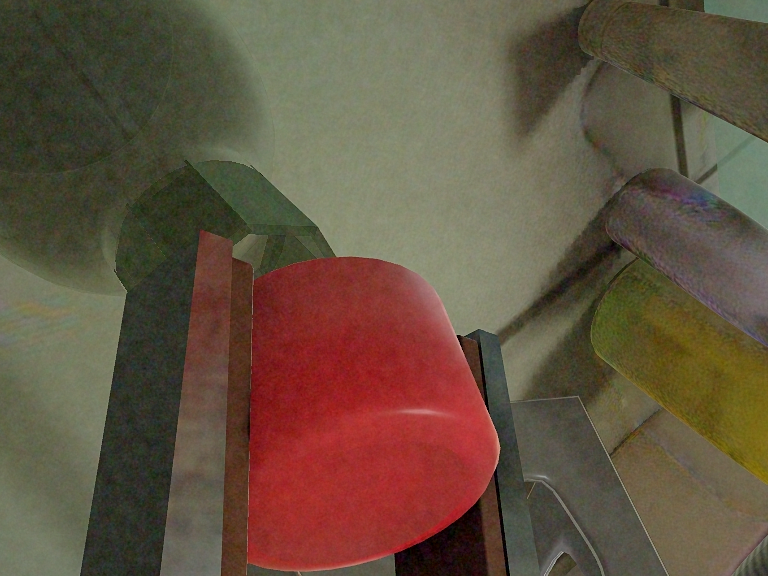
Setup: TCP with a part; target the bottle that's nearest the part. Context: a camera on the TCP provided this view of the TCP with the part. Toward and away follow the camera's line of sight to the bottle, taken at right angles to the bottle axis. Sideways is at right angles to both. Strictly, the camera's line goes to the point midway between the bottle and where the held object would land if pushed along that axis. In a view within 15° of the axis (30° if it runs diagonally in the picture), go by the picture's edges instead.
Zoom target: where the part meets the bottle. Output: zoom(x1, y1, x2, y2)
zoom(100, 70, 540, 510)
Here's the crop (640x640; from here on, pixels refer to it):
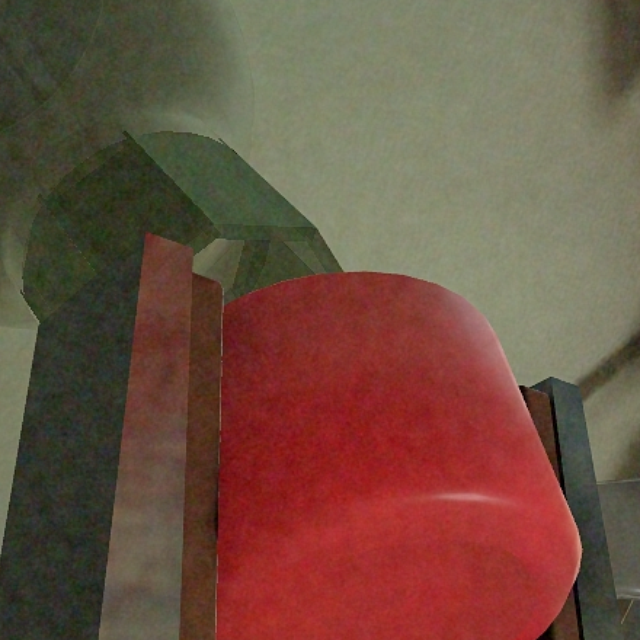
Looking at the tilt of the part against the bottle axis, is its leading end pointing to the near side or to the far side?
Near side
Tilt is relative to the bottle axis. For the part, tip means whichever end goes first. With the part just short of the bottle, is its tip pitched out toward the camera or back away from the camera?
Out toward the camera
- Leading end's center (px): [315, 392]
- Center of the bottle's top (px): [233, 348]
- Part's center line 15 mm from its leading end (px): [355, 542]
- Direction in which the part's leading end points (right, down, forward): [-0.26, -0.71, 0.65]
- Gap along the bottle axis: 10.3 mm
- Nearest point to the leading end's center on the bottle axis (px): [287, 412]
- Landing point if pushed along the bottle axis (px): [259, 329]
